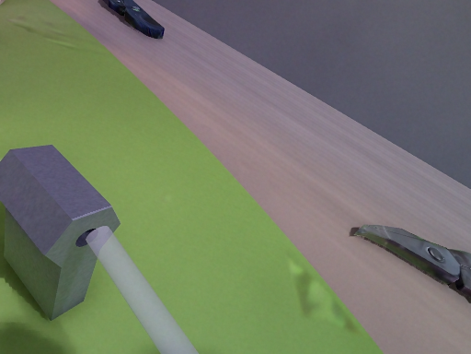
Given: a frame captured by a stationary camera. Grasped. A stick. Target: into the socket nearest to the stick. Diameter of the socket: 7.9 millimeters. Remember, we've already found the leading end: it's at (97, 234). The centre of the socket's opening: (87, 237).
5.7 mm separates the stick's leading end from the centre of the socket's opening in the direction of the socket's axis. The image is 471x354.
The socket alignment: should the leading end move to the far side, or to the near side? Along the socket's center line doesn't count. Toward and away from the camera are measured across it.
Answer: far side
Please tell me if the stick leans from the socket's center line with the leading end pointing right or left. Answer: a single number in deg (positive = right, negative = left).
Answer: 6
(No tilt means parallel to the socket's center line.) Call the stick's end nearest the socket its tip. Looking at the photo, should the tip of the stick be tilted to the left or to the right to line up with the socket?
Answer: To the left.
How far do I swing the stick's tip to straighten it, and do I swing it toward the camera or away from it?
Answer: 3°, away from the camera
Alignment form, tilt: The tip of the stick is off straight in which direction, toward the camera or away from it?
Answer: The tip is off straight by 3° toward the camera.
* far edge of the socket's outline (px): (91, 241)
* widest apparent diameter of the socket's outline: 27 px
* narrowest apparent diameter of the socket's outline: 12 px
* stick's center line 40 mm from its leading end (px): (173, 344)
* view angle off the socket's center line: 60 deg
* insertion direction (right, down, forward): [-0.75, -0.59, 0.30]
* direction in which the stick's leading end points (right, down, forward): [-0.67, -0.68, 0.31]
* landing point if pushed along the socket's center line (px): (87, 222)
